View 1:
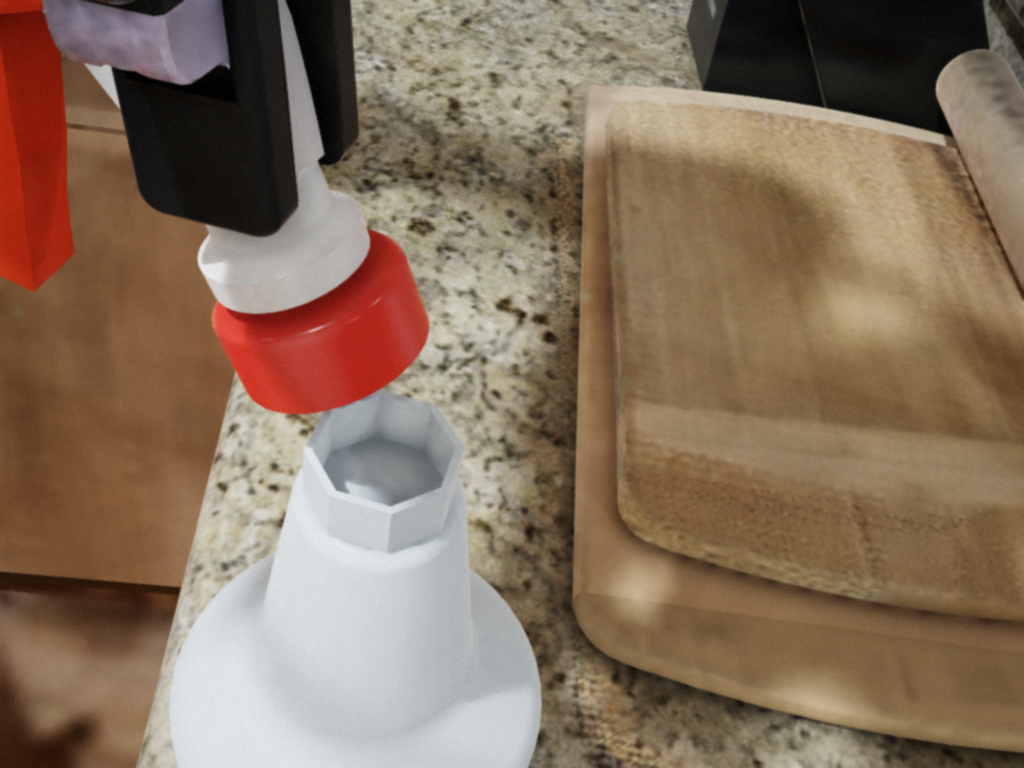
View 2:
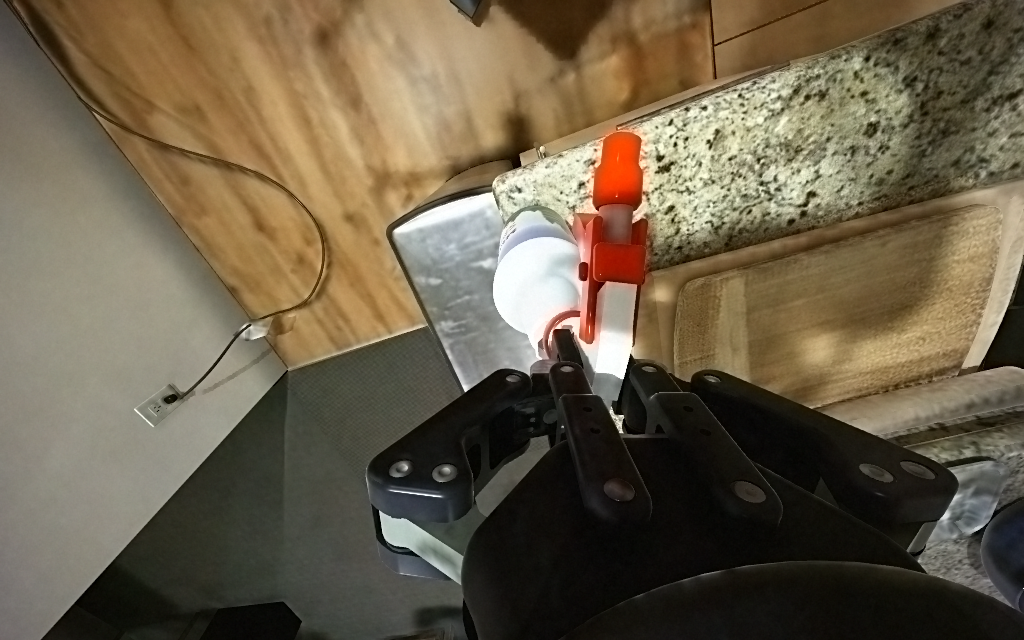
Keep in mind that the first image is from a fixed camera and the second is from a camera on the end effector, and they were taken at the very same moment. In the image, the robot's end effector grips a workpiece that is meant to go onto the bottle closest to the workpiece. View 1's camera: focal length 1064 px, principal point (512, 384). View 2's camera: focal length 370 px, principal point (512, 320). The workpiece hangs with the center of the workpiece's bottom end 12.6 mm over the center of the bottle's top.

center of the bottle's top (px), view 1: (385, 448)
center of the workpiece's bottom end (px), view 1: (336, 348)
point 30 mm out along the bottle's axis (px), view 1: (398, 323)
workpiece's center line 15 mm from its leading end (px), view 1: (304, 276)
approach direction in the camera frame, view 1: [-0.15, 0.68, 0.72]
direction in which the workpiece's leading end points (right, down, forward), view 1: [0.24, 0.75, 0.61]
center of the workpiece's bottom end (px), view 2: (572, 339)
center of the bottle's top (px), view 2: (556, 347)
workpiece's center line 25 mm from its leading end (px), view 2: (580, 345)
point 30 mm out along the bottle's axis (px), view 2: (563, 377)
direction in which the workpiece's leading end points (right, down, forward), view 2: [0.01, -0.06, 1.00]
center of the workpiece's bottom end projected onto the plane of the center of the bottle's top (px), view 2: (569, 328)
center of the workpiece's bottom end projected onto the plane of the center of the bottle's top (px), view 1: (333, 398)
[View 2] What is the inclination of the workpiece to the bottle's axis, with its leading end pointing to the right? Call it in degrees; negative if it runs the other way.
-6
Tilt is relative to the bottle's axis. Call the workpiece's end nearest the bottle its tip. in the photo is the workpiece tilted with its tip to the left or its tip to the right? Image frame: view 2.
left
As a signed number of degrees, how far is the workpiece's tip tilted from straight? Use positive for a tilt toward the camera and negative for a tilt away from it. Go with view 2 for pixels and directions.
-23°
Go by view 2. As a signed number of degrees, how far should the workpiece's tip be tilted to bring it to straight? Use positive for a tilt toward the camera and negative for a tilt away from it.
+23°
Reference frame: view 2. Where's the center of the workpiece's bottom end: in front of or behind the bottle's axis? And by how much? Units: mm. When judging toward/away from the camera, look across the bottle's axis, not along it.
11 mm in front
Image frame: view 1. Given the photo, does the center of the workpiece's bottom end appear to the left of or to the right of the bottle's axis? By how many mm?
10 mm left
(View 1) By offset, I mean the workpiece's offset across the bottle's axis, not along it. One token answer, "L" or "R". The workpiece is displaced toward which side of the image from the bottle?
L
